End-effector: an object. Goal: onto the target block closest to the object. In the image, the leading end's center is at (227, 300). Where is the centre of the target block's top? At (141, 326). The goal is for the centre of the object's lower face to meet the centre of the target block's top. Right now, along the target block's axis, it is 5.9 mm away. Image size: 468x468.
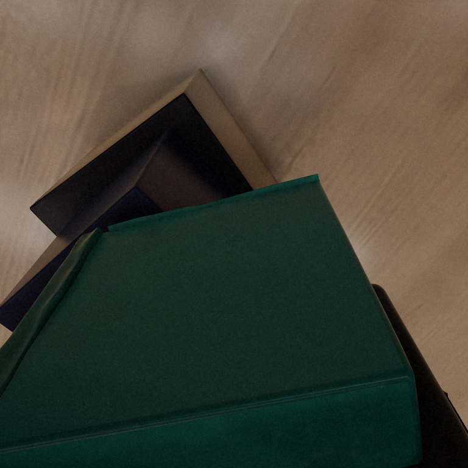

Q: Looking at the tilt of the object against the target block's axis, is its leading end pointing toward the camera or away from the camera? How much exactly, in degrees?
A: 0°

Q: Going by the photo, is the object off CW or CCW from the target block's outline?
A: It's off 25° CW.

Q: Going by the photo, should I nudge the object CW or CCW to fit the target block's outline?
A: Nudge it 25° CCW.

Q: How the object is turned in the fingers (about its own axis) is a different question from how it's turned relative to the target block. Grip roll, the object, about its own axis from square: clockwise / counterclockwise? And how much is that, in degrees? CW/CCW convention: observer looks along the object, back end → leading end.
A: Clockwise, 5°

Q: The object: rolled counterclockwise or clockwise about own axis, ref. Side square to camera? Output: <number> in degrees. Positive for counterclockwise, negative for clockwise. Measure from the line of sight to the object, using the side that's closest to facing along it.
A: 18

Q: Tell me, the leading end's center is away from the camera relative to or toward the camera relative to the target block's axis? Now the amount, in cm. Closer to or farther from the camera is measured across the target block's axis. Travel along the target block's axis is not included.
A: Toward, 1.59 cm
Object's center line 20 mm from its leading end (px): (224, 375)
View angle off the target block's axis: 42°
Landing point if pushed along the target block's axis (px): (227, 283)
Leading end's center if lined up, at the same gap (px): (135, 344)
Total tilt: 0°
